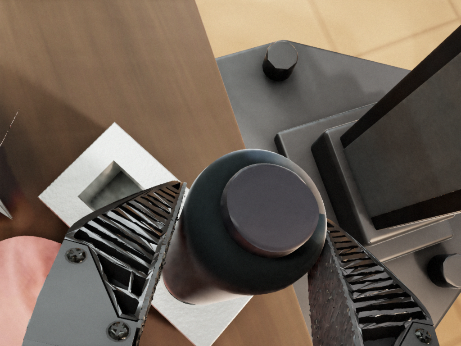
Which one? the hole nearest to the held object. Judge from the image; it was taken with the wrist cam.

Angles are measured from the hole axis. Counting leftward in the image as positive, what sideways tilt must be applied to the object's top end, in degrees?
10°
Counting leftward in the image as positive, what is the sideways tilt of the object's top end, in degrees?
-10°
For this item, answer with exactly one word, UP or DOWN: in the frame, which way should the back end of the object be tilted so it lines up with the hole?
DOWN
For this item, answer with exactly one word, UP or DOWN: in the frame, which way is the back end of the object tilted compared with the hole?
UP
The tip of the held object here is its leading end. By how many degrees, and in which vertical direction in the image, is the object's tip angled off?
8° down
